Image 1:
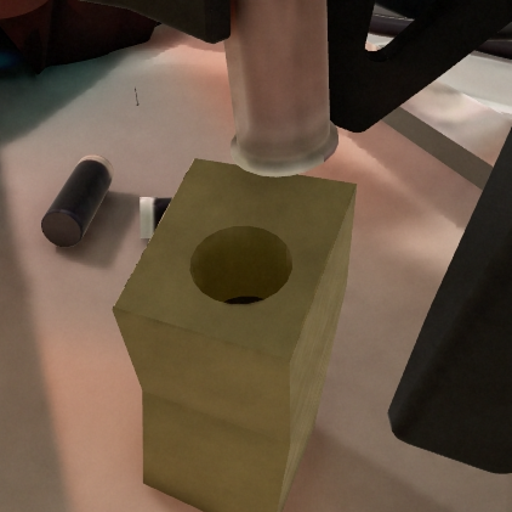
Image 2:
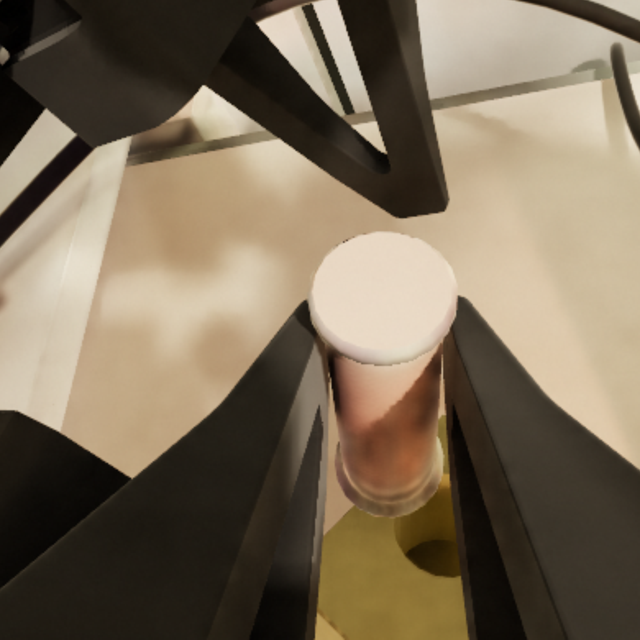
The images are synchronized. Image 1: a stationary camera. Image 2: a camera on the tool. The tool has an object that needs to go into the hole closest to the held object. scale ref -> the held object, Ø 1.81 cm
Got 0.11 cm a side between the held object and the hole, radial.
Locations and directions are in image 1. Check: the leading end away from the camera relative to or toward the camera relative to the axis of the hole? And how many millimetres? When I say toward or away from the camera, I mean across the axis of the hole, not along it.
7 mm away
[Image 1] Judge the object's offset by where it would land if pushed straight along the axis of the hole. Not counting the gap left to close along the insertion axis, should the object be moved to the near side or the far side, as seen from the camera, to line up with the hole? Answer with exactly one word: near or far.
near
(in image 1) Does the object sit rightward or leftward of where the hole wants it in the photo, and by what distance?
Rightward, 9 mm
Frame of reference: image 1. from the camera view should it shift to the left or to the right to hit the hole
to the left
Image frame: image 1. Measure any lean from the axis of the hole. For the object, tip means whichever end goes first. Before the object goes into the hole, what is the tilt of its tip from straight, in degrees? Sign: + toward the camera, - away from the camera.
+8.9°
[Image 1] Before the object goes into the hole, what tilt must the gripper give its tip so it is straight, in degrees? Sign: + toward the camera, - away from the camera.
-8.9°
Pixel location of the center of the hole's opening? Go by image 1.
(239, 263)
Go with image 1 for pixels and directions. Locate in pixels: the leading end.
(283, 148)
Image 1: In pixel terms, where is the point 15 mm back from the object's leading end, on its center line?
(277, 73)
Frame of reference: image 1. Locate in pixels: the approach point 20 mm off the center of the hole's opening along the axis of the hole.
(233, 197)
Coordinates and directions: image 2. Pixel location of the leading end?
(389, 463)
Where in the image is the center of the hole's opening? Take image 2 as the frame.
(446, 522)
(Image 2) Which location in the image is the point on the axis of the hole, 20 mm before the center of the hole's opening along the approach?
(451, 464)
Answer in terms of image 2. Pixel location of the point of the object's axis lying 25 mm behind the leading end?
(386, 394)
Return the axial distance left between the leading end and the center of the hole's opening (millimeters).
25
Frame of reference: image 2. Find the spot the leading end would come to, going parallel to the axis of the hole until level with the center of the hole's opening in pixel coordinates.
(389, 537)
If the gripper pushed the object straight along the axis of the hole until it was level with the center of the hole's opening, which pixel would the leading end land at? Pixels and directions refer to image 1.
(285, 236)
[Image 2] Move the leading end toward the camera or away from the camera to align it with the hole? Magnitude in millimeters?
4 mm away
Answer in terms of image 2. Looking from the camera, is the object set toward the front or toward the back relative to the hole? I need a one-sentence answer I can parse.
It is set toward the front.
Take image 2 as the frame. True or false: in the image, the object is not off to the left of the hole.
False
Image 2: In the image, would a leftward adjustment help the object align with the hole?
No
